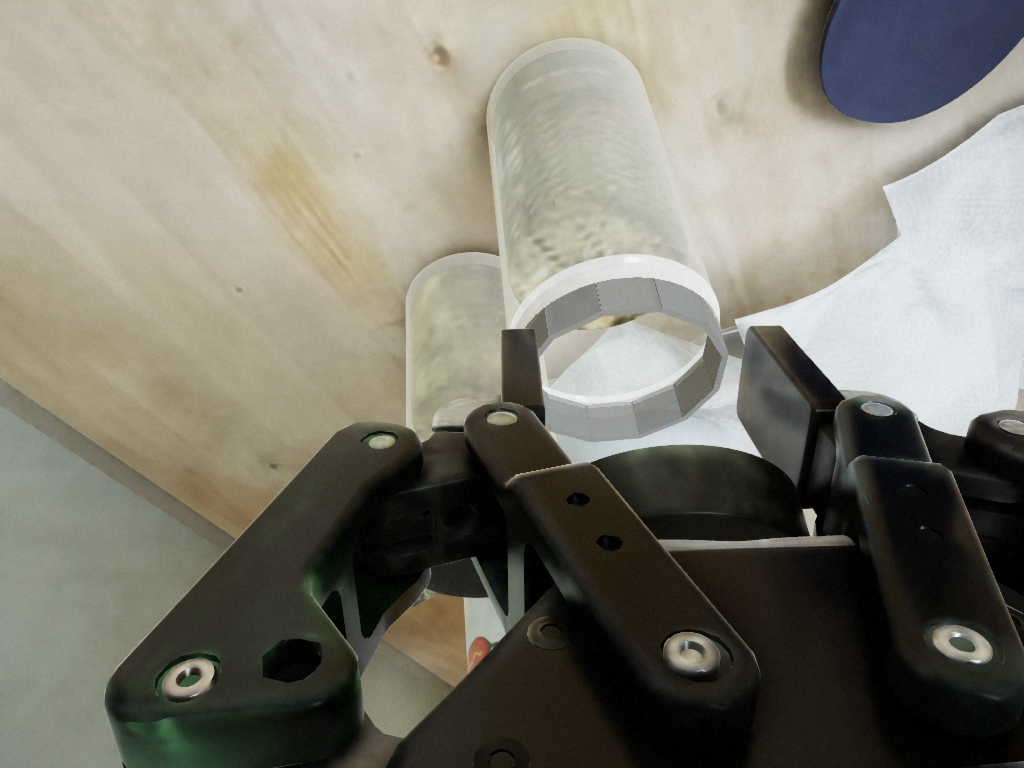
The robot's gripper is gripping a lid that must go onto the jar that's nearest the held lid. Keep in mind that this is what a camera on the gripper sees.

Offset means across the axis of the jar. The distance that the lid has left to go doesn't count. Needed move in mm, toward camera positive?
1.8 mm
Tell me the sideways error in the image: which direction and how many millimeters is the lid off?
Right, 0.8 mm
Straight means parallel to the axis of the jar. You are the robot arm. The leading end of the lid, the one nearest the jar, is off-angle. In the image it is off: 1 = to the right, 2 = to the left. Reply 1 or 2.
1
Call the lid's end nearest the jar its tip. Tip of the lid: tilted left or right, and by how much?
Right by 4°
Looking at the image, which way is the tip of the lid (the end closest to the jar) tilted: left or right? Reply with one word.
right
